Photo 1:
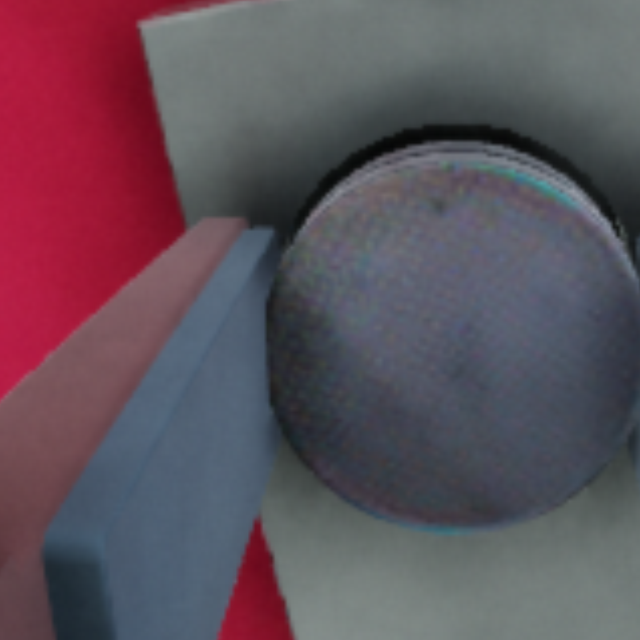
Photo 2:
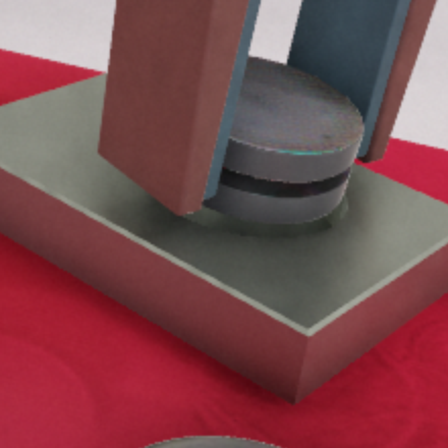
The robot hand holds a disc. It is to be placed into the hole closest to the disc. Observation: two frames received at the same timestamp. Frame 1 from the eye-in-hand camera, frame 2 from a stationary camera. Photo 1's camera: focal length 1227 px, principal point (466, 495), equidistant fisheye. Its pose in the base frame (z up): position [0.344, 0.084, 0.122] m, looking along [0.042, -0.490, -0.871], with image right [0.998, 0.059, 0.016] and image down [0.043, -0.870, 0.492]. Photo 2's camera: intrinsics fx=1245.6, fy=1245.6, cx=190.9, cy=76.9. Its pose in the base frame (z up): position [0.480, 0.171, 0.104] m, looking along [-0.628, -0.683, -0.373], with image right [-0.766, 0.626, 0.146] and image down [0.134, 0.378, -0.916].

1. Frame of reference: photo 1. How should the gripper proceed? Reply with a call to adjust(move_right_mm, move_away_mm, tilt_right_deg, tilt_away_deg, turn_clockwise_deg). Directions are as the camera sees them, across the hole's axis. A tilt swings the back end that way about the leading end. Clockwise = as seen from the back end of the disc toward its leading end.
adjust(0.0, -0.6, 1, 6, 0)
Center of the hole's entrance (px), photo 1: (456, 299)
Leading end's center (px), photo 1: (456, 316)
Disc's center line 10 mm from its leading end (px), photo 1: (456, 347)
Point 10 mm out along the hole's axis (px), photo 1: (457, 338)
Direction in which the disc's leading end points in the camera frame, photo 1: [-0.01, -0.40, 0.91]
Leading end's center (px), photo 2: (245, 167)
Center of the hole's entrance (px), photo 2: (245, 185)
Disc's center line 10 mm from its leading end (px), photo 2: (260, 115)
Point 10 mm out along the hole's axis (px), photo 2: (255, 130)
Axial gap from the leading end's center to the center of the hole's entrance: 2.9 mm
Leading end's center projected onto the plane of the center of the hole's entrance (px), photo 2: (242, 183)
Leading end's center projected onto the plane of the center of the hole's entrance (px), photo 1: (456, 305)
